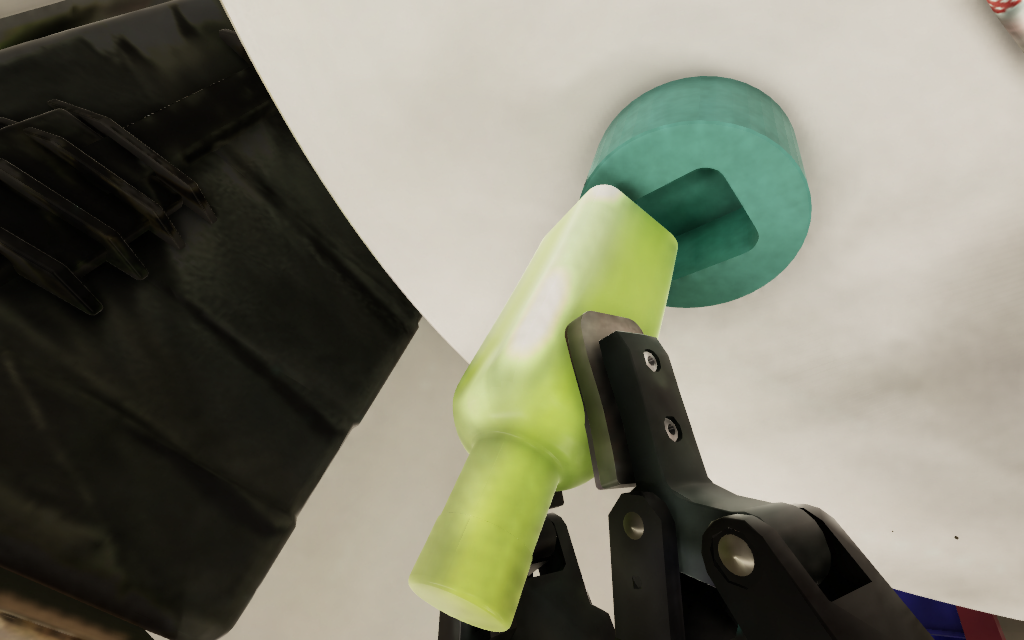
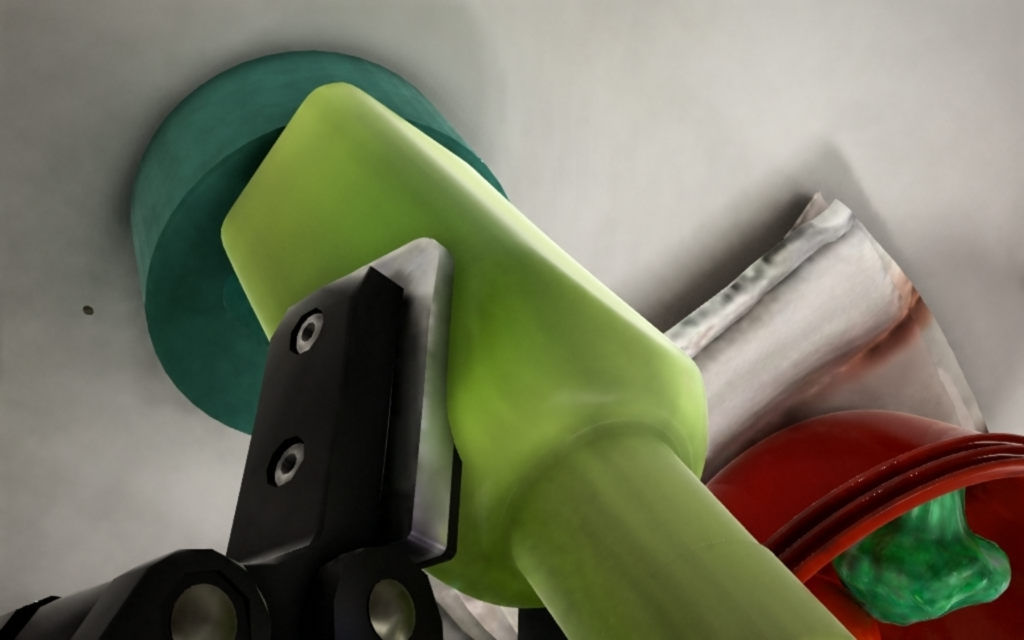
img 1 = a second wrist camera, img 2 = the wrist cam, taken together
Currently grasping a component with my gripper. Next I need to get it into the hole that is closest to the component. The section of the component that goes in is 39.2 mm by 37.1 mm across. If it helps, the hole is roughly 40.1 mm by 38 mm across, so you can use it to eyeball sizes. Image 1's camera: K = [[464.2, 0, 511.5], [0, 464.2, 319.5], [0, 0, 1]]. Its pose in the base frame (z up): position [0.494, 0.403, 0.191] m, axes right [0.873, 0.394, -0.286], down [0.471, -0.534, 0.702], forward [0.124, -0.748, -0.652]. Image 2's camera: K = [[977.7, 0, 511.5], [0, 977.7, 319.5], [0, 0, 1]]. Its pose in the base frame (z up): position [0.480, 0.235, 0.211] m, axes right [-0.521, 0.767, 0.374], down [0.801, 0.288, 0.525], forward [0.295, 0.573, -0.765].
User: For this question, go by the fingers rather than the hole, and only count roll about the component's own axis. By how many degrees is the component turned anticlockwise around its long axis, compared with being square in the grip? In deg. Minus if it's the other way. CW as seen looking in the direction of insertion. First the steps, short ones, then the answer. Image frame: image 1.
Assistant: Across its leading end, its midline runs from (566, 212) to (645, 276)
Square in the fingers, that would run from (568, 210) to (642, 278)
So it's rolled about 4° anticlockwise
Answer: 4
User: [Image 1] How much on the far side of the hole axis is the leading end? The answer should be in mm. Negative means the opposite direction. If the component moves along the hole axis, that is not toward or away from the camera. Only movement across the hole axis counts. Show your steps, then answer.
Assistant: Image 1: leading end at (606, 245), hole at (683, 229)
Image 2: leading end at (355, 210), hole at (347, 295)
Let g be the gap along the axis, d the offset away from image 1's camera, and s the offset to the right in image 1
s ≈ -25.2 mm
In image 1 it looks 5.6 mm out along the axis: 0.57 g + 0.82 d + 0.1 s = 5.6
In image 2 it looks -13.1 mm out along the axis: 0.56 g - 0.31 d + 0.77 s = -13.1
Solving: g = 12.1 mm, d = 1.5 mm
Answer: 1.5
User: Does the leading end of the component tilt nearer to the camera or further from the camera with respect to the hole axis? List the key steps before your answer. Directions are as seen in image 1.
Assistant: If it were straight, the component would be seen about 37° from end-on
It's seen about 36° from end-on
Its back end leans 37 - 36 = 1° nearer to the camera, so its leading end points further from the camera
Answer: Further
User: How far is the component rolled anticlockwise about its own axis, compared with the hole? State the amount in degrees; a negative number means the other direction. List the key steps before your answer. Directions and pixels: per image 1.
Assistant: Across its leading end, its midline runs from (566, 212) to (645, 276)
Matched to the hole, that would run from (576, 204) to (634, 282)
So it's rolled about 16° anticlockwise
Answer: 16
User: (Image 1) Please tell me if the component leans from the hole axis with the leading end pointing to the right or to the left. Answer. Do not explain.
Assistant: Right
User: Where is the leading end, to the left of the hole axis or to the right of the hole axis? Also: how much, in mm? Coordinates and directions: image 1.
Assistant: Left, 25.2 mm
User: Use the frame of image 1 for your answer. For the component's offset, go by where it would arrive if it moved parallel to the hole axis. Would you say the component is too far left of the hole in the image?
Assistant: Yes
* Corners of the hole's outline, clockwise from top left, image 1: (606, 215), (714, 158), (765, 245), (659, 285)
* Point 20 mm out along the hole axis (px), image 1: (680, 265)
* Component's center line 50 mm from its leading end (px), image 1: (569, 344)
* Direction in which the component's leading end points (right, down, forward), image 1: [0.35, -0.66, 0.66]
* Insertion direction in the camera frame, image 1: [0.29, -0.70, 0.65]
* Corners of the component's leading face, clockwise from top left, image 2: (324, 64), (492, 179), (381, 333), (203, 244)
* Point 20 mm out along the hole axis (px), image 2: (373, 349)
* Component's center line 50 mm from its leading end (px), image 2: (459, 346)
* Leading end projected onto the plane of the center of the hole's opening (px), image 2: (339, 182)
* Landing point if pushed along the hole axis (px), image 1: (611, 225)
